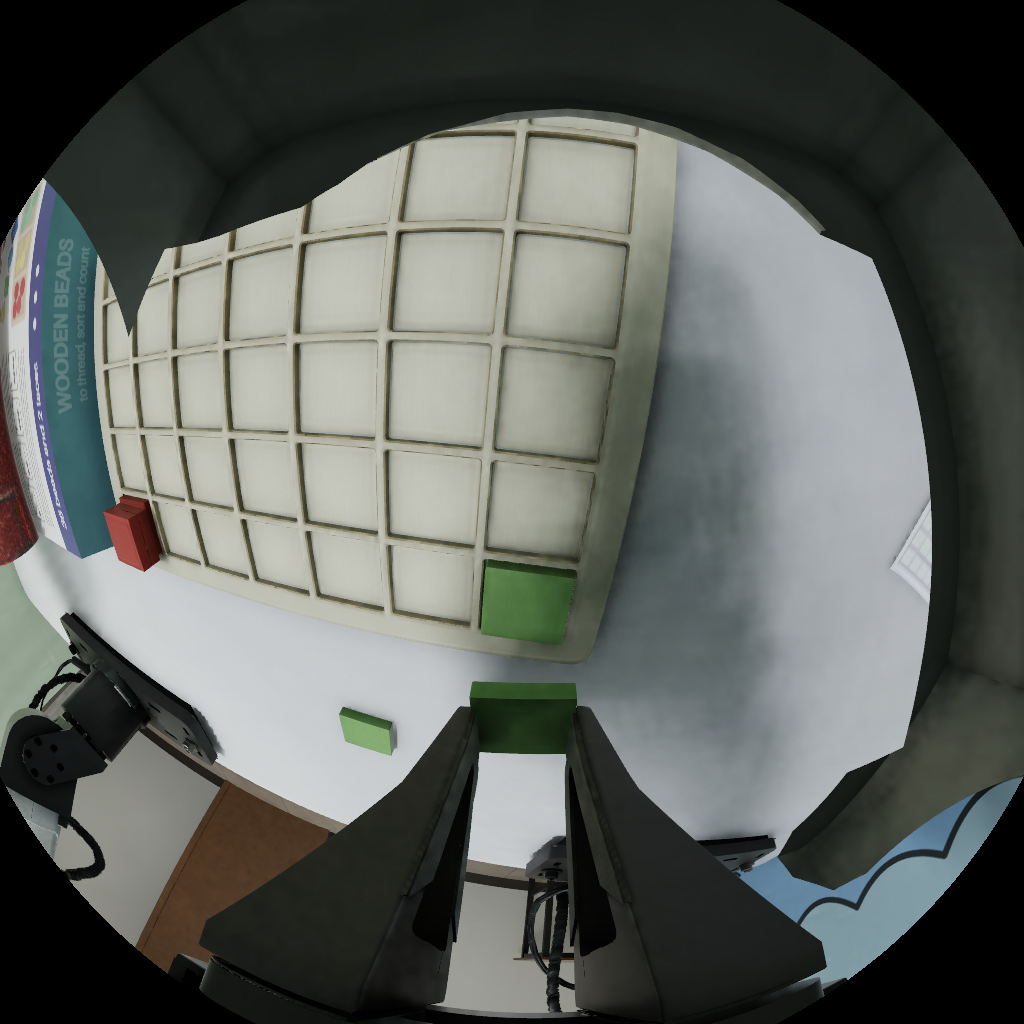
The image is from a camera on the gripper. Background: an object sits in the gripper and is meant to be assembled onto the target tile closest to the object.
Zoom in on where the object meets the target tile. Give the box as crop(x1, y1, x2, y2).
crop(410, 520, 670, 780)
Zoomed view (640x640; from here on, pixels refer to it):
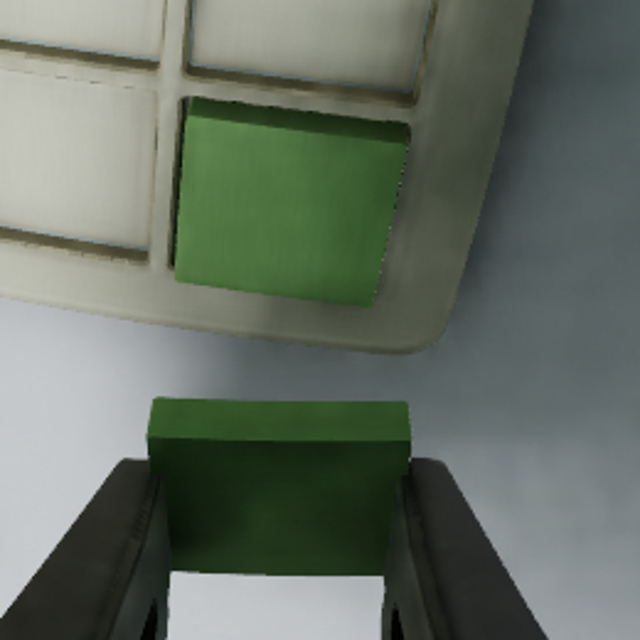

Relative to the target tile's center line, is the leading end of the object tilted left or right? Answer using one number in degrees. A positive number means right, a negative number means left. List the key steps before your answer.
Leading end at (279, 475)
10 mm back along its center line: (277, 552)
If it were straight, that would be at (271, 552)
The difference has a component of 5.4 px right
At about 10.2 px/mm, that's 5.4 / 10.2 = 0.5 mm
Its tail end leans asin(0.5 / 10) = 3° that way, so its leading end points left
Final answer: -3

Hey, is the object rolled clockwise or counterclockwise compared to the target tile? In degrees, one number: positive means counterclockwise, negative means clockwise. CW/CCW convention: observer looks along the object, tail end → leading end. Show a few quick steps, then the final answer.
Across its leading end, its midline runs from (161, 471) to (398, 475)
Matched to the target tile, that would run from (160, 463) to (396, 483)
So it's rolled about 6° counterclockwise
Final answer: 6

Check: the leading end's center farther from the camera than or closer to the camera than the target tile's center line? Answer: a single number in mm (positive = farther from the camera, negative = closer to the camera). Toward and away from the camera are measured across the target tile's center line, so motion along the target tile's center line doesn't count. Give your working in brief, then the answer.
Leading end at (279, 475), target tile at (284, 219)
Gap along the axis ≈ 26.6 mm
Pushed straight on, it lands at (296, 309)
Its miss has a component of 89.1 px farther from the camera
Scale that way ≈ 6.19 px/mm
Offset = 89.1 / 6.19 = 14.4 mm
Final answer: 14.4

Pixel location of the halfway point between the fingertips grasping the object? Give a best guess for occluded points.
(279, 494)

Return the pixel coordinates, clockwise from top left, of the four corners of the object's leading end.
(151, 395), (409, 399), (389, 538), (169, 534)

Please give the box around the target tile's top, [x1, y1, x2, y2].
[172, 114, 410, 309]

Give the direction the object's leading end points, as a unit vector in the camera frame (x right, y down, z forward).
[0.05, -0.40, 0.91]

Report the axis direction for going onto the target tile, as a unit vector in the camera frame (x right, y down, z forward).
[0.10, -0.40, 0.91]
